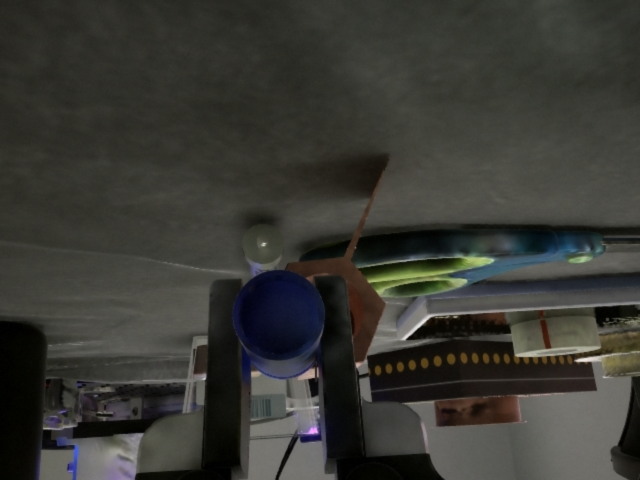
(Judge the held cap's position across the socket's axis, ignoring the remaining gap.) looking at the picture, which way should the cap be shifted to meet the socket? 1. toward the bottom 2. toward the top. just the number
2
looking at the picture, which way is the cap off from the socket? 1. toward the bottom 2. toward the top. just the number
1
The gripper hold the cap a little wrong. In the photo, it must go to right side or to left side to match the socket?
Right side
